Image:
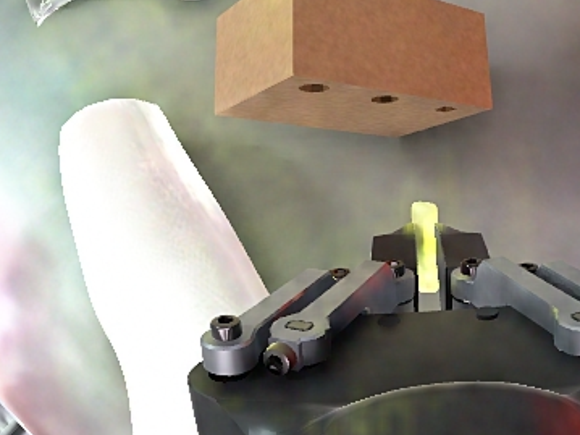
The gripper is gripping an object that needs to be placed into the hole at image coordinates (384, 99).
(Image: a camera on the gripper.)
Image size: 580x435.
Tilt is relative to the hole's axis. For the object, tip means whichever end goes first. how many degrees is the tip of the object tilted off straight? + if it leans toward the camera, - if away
+11.6°

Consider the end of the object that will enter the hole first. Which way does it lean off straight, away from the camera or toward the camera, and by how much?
Toward the camera, 11.6°

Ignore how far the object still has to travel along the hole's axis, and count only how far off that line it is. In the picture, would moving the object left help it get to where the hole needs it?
Yes

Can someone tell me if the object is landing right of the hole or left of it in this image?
It's landing right of it.

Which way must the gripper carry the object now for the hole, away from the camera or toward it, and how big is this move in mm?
Toward the camera, 14 mm.

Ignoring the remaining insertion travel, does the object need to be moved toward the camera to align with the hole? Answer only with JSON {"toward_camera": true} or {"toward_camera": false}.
{"toward_camera": true}

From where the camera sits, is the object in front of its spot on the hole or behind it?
behind
